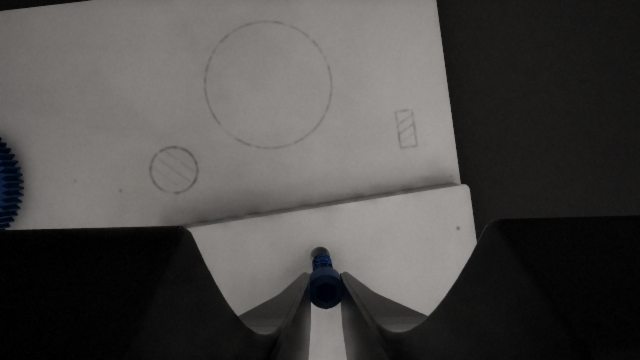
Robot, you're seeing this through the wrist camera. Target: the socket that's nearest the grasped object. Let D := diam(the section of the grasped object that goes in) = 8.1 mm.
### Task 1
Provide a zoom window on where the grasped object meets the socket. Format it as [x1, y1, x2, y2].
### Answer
[270, 210, 370, 310]
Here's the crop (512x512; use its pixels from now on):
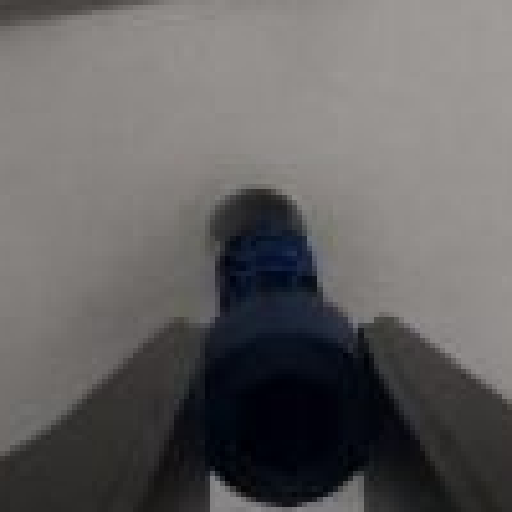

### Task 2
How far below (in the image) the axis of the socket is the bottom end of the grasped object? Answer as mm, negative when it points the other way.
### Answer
-1.1

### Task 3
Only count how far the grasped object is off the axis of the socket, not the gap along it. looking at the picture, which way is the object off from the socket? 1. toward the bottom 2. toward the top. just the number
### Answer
2

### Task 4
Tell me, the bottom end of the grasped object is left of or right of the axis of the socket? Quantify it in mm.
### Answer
left, 0.2 mm

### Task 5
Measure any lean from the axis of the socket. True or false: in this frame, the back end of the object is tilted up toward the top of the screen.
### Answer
False

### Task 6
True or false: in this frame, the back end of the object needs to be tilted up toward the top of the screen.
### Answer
True
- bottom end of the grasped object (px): [265, 267]
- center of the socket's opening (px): [256, 238]
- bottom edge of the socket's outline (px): [256, 288]
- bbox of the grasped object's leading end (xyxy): [216, 219, 315, 314]
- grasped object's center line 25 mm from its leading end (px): [284, 400]
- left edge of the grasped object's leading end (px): [216, 267]
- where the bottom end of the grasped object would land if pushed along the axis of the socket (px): [254, 226]
